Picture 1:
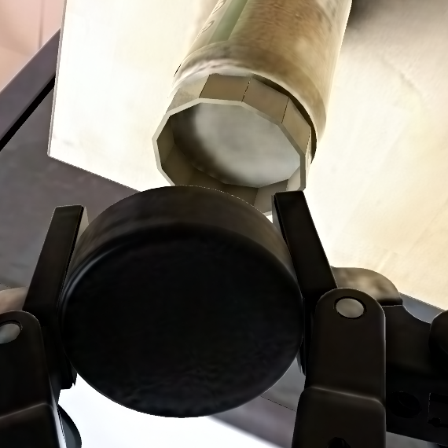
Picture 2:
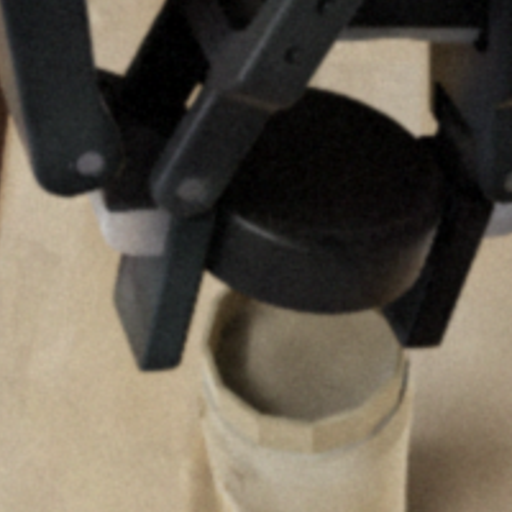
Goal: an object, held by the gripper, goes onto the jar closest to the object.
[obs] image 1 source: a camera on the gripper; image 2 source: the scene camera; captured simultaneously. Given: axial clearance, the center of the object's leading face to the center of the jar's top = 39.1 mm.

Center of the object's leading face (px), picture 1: x=181, y=279
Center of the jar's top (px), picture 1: x=226, y=162
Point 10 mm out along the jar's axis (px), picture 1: x=217, y=188
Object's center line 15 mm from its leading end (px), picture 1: x=181, y=331
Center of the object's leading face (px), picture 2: x=297, y=227
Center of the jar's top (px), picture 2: x=304, y=337
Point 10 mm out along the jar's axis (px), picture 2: x=303, y=311
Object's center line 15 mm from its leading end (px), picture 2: x=315, y=161
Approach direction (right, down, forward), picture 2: [0.03, 0.45, 0.89]
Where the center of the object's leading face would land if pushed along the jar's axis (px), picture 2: x=301, y=335
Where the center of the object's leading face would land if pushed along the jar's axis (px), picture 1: x=224, y=161
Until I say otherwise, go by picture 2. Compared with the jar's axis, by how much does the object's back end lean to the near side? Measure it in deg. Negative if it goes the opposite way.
-18
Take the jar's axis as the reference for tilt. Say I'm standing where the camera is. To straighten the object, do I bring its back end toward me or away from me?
Toward
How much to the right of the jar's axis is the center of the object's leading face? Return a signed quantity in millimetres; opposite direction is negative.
-0.6
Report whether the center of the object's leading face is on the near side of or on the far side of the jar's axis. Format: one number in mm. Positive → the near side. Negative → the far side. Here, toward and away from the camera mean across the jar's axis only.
-0.4
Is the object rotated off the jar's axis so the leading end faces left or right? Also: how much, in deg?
Left, 14°
